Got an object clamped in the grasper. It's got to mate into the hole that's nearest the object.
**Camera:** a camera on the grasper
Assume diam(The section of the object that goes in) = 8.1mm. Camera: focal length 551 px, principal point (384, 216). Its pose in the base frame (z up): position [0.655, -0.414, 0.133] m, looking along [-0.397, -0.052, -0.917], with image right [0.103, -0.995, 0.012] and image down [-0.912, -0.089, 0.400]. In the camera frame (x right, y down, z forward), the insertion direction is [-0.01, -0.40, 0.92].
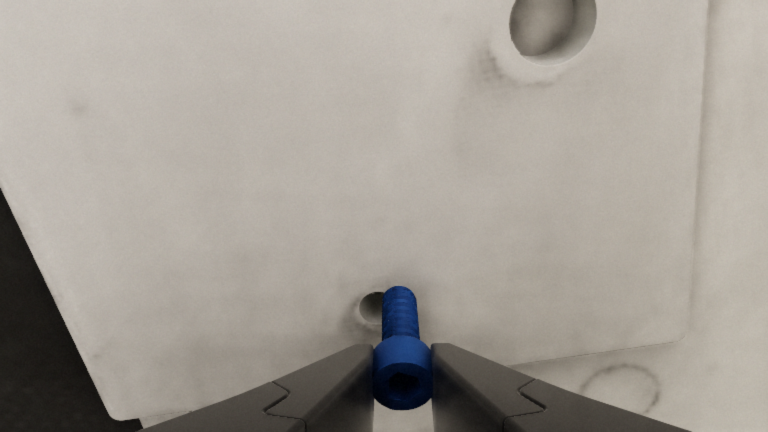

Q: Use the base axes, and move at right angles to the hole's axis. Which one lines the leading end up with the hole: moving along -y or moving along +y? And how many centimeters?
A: 0.5 cm +y

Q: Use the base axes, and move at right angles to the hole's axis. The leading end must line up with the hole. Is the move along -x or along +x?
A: -x

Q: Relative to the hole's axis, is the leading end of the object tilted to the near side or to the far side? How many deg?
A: 4 degrees to the near side

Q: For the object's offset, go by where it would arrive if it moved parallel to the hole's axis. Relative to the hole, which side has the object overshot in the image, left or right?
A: Right

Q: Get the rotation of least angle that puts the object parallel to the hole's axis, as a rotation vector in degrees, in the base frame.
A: [0, 4, 0]

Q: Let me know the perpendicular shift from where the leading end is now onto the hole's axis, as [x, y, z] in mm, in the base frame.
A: [-3.8, 4.6, 0.0]

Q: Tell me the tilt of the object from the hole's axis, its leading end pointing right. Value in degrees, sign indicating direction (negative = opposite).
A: 1

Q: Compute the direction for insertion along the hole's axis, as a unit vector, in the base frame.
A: [0.00, 0.00, -1.00]

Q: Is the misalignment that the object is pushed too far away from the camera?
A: No

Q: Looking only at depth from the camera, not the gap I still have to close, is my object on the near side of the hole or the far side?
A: It's on the near side.

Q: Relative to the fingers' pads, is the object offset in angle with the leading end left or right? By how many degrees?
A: 1 degree left
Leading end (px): (399, 300)
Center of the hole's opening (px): (378, 308)
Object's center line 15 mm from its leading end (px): (400, 342)
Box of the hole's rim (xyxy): [359, 292, 396, 324]
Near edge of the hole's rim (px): (377, 292)
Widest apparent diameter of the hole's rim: 37 px
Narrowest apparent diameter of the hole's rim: 32 px
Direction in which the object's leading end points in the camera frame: [0.00, -0.46, 0.89]
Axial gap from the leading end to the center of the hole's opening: 0.1 cm
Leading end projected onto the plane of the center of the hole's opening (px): (398, 296)
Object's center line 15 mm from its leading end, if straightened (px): (401, 338)
